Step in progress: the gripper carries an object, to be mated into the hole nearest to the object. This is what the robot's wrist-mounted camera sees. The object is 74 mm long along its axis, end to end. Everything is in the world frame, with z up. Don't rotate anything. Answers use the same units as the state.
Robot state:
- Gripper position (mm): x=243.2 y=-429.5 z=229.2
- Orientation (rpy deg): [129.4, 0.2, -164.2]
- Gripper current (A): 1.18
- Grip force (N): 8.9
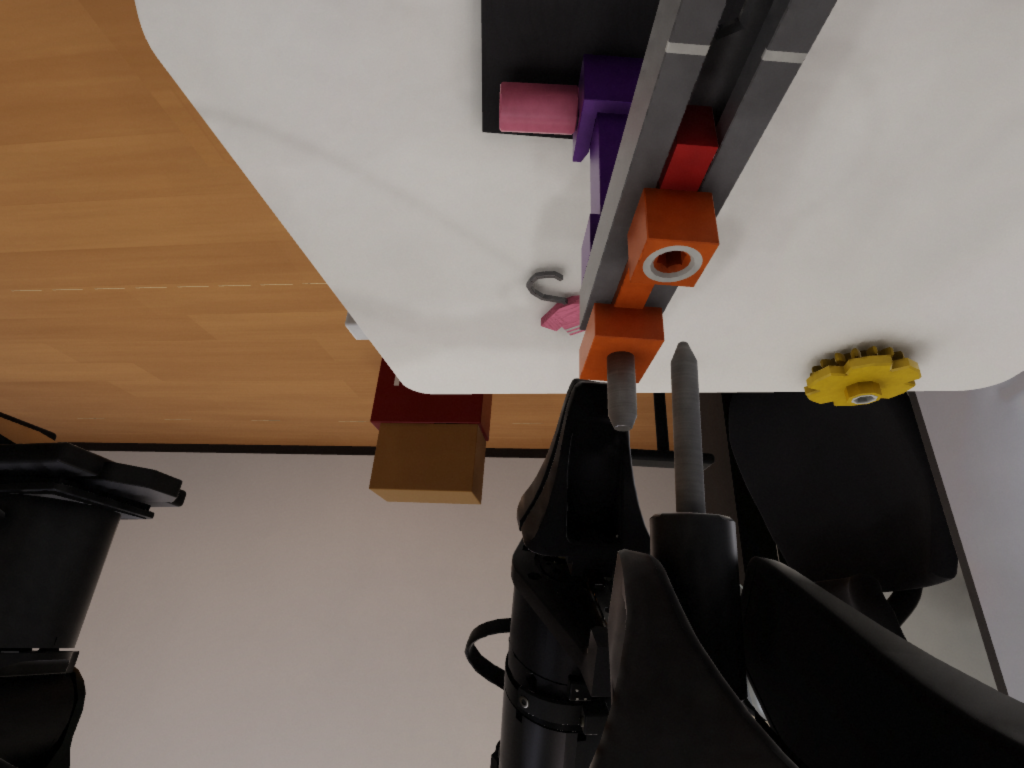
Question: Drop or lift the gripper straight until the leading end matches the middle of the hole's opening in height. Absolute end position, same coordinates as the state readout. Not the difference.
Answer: x=243.2 y=-429.5 z=204.6
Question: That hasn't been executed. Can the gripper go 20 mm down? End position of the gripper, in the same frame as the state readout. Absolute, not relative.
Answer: x=243.2 y=-429.5 z=209.2
